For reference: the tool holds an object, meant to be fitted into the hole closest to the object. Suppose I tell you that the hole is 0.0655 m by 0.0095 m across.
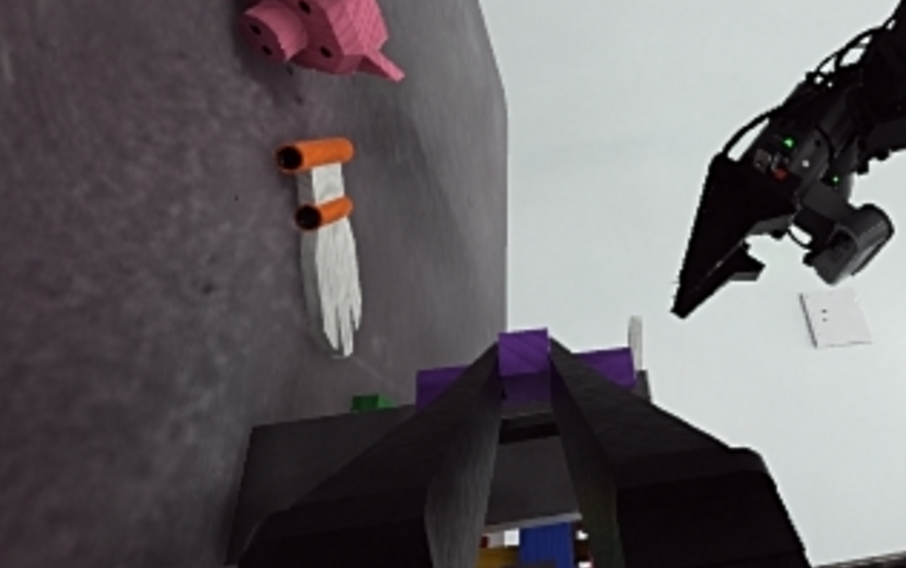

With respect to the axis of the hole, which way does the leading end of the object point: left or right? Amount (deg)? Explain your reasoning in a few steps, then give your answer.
Leading end at (532, 412)
50 mm back along its center line: (528, 379)
If it were straight, that would be at (508, 378)
The difference has a component of 19.3 px right
At about 3.12 px/mm, that's 19.3 / 3.12 = 6.2 mm
Its back end leans asin(6.2 / 50) = 7° that way, so its leading end points left
=> Left, 7°

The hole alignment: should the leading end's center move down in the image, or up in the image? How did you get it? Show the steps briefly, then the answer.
Leading end at (532, 412), hole at (518, 428)
Gap along the axis ≈ 7.9 mm
Pushed straight in, it lands at (535, 416)
Its miss has a component of 11.9 px up in the image
Scale that way ≈ 2.67 px/mm
Offset = 11.9 / 2.67 = 4.5 mm
=> Down

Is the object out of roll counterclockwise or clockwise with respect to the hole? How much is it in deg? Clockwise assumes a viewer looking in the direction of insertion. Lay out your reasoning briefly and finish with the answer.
Across its leading end, its midline runs from (454, 422) to (607, 403)
Matched to the hole, that would run from (454, 421) to (607, 403)
So it's rolled about 0°
=> 0°

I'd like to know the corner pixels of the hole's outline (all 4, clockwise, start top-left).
(437, 428), (598, 404), (601, 429), (436, 453)

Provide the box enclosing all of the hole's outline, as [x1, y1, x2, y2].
[436, 404, 601, 453]

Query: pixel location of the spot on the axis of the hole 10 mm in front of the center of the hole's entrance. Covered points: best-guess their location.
(514, 423)
